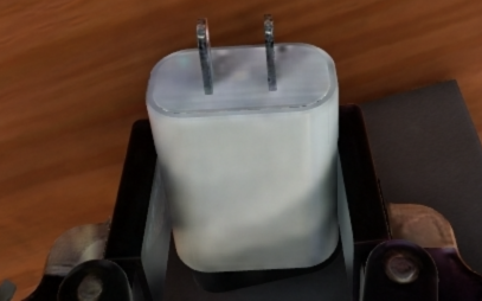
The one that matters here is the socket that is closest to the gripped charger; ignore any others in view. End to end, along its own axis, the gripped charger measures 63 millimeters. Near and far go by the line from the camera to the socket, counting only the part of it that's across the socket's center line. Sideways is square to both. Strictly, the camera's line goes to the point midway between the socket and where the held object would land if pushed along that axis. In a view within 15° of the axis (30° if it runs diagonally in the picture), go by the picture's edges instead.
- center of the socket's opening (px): (266, 240)
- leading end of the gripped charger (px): (257, 230)
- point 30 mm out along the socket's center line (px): (224, 159)
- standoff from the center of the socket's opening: 7.7 mm
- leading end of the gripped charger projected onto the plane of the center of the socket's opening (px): (267, 249)
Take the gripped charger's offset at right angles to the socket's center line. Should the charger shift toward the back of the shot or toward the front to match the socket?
Toward the back
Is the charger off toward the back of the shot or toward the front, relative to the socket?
Toward the front
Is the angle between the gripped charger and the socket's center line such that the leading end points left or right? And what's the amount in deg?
14° left
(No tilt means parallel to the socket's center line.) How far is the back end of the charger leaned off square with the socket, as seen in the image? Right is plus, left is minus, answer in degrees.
14°
